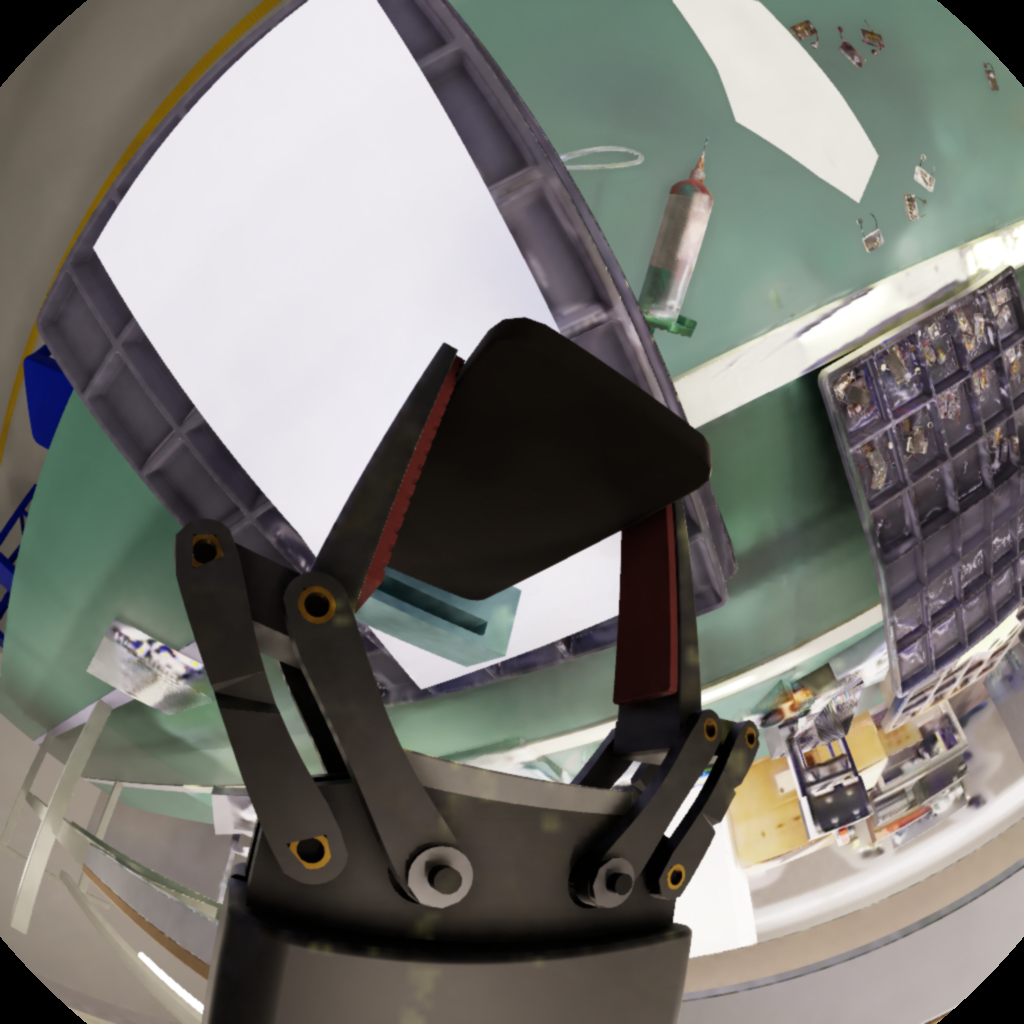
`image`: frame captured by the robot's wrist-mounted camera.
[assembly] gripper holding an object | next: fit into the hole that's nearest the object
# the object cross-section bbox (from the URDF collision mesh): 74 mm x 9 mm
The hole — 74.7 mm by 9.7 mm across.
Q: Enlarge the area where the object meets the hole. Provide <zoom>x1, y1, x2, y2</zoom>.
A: <zoom>180, 250, 650, 720</zoom>
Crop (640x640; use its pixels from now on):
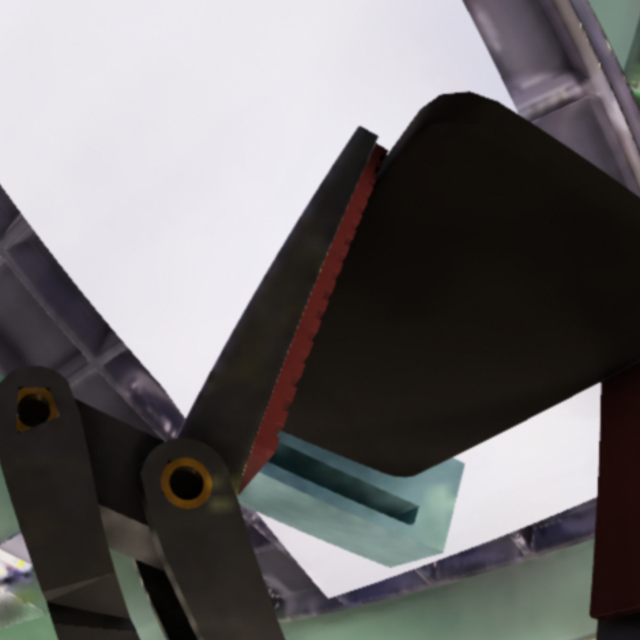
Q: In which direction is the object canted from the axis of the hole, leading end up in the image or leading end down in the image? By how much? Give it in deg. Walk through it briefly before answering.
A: Leading end at (321, 437)
50 mm back along its center line: (374, 393)
If it were straight, that would be at (375, 389)
The difference has a component of 3.9 px down in the image
At about 2.97 px/mm, that's 3.9 / 2.97 = 1.3 mm
Its rear end leans asin(1.3 / 50) = 1° that way, so its leading end points up in the image
Final answer: up, 1°
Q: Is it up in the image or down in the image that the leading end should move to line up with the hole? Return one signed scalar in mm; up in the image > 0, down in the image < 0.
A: -10.3
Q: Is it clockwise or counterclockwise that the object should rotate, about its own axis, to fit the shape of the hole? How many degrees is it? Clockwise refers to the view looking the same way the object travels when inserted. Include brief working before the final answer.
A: Across its leading end, its midline runs from (242, 403) to (396, 468)
Matched to the hole, that would run from (244, 399) to (395, 472)
So it's rolled about 3° counterclockwise
Final answer: clockwise, 3°
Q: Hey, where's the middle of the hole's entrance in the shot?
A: (337, 481)
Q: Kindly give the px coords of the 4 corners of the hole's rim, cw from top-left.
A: (257, 431), (419, 506), (413, 526), (248, 452)
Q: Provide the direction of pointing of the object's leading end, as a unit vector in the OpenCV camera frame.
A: [-0.50, 0.38, 0.78]
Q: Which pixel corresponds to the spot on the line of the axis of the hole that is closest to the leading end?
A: (353, 470)
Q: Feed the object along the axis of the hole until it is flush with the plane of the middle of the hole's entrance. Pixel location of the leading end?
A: (306, 450)
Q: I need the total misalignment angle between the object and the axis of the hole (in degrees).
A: 1°
